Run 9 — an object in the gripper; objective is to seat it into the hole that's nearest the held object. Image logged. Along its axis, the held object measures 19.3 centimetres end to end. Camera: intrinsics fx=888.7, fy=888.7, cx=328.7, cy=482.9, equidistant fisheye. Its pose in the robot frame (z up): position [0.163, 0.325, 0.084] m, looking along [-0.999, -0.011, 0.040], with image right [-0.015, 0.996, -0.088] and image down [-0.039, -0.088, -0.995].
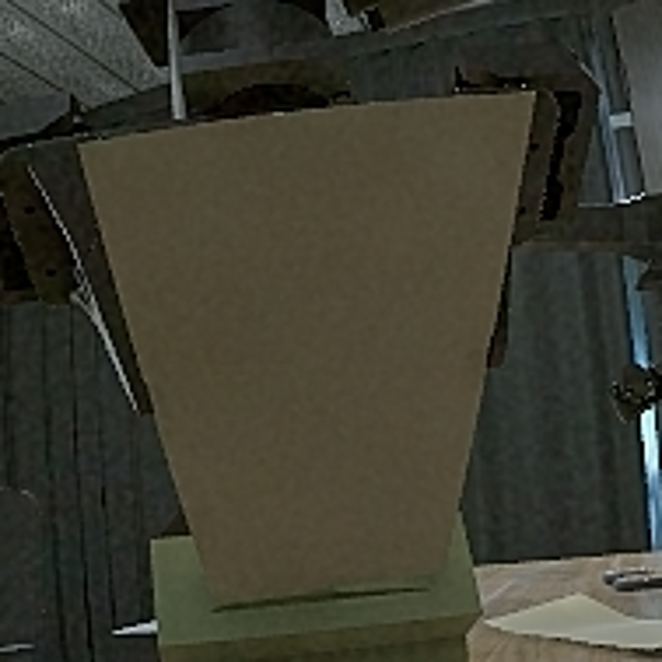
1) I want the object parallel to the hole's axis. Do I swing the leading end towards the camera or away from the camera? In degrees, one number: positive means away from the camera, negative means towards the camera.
1

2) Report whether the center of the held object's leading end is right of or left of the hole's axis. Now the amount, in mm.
right, 0.3 mm

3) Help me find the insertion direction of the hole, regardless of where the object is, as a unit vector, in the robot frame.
[-0.89, -0.16, -0.43]

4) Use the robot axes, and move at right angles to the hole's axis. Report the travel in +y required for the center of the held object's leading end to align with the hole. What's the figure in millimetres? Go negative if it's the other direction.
-0.1

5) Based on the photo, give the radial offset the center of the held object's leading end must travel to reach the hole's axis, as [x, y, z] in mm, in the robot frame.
[-0.3, -0.1, 0.7]

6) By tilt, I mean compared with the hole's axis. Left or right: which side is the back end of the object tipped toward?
Left

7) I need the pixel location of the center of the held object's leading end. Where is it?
[330, 588]

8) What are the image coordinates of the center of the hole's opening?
[327, 596]

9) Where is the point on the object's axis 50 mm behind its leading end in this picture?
[327, 518]

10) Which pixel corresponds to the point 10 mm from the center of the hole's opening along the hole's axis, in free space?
[330, 586]

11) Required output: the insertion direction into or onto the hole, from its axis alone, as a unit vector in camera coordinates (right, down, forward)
[-0.11, 0.47, 0.87]

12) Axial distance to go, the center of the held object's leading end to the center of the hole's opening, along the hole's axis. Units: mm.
Unclear from this far: probably 0 to 21 mm. A closer look would settle it.

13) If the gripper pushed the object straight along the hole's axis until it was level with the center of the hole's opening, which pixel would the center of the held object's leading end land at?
[327, 598]
